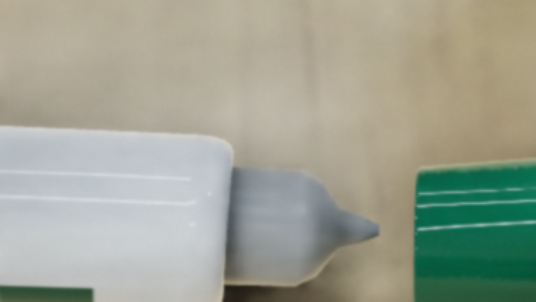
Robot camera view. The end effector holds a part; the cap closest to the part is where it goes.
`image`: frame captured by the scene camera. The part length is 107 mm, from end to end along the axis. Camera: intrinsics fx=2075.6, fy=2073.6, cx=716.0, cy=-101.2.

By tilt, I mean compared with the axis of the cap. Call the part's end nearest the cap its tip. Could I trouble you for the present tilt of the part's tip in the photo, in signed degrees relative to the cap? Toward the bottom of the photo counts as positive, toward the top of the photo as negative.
+2°
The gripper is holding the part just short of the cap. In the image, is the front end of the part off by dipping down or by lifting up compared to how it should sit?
down
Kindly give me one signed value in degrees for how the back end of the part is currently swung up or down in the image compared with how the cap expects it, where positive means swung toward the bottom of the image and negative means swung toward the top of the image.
-2°
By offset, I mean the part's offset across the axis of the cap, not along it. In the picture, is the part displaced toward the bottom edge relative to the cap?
No
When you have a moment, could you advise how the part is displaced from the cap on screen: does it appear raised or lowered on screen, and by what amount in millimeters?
Raised, 1 mm
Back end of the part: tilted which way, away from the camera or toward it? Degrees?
Toward the camera, 6°
